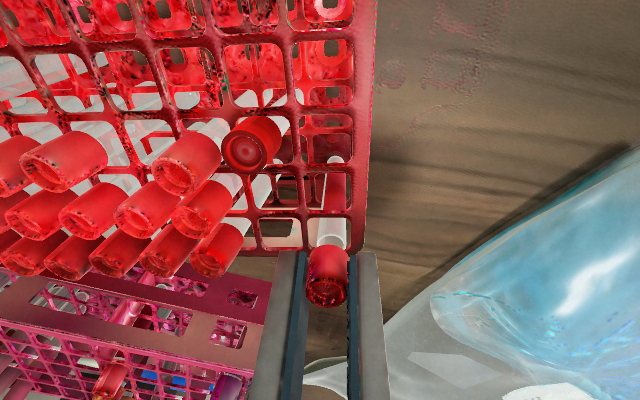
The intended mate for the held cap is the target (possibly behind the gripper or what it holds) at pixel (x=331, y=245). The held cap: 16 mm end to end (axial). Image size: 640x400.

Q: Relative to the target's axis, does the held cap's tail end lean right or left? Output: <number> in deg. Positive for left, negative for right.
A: 1
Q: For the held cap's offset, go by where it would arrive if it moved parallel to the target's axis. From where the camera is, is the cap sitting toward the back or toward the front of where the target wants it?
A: back
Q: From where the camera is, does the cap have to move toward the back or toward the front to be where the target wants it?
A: front
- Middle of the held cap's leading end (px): (329, 258)
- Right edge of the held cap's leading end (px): (348, 260)
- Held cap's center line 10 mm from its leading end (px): (327, 279)
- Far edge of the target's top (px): (330, 256)
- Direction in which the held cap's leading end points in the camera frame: [0.08, -0.53, 0.85]
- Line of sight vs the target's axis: 43°
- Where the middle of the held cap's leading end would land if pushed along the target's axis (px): (329, 249)
